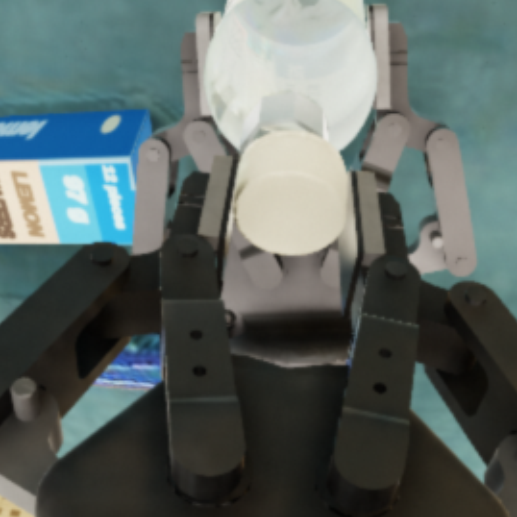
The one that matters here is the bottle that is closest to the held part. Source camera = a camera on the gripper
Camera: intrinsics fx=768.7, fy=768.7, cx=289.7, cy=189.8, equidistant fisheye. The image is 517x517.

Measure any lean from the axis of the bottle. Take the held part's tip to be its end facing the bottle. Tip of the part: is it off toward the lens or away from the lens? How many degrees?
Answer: Toward the lens, 5.4°

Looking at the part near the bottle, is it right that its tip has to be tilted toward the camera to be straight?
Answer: No

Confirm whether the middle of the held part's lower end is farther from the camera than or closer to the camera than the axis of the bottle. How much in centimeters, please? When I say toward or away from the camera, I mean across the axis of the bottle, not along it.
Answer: 0.35 cm farther

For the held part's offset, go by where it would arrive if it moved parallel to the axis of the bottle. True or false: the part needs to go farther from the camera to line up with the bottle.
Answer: False

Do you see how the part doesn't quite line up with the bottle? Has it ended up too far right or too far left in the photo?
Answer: It's ended up too far right.

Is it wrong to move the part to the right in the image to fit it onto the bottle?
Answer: Yes
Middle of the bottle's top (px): (284, 156)
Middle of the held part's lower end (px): (292, 172)
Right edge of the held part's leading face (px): (345, 175)
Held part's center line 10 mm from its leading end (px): (290, 195)
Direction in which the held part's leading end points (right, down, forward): [0.04, -0.65, 0.76]
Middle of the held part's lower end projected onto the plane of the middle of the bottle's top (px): (292, 167)
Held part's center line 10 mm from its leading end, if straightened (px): (291, 192)
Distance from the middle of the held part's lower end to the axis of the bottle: 0.43 cm
